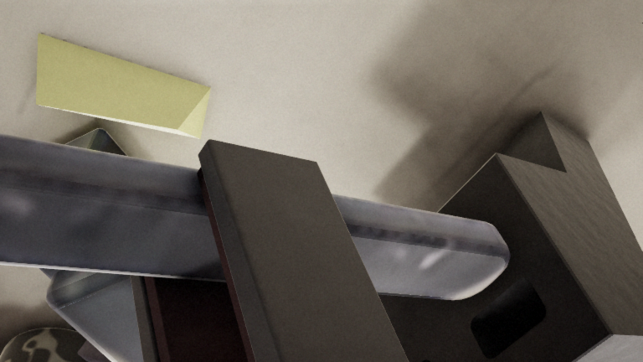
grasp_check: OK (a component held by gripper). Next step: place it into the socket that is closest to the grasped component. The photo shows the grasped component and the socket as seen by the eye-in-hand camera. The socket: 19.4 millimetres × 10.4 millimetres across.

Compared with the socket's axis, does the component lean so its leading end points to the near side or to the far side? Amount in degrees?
near side, 1 degree

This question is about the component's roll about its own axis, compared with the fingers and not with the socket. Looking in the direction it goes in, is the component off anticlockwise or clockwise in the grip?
anticlockwise

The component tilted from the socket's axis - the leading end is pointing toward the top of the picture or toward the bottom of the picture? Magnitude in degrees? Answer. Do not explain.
0 degrees

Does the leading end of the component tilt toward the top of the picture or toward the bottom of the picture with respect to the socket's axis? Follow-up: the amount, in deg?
0 degrees

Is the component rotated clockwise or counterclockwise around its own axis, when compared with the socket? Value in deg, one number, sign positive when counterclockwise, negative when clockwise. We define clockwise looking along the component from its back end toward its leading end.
2

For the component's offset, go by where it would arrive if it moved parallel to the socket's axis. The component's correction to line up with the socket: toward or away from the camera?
Toward

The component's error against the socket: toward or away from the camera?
Away
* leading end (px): (489, 263)
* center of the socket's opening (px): (506, 318)
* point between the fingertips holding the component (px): (222, 215)
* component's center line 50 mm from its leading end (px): (305, 240)
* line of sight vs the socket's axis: 37 degrees
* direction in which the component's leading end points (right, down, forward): [0.78, 0.15, 0.60]
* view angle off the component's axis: 39 degrees
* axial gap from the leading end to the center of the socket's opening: 6.1 mm
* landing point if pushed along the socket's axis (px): (506, 266)
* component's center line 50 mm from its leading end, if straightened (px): (308, 239)
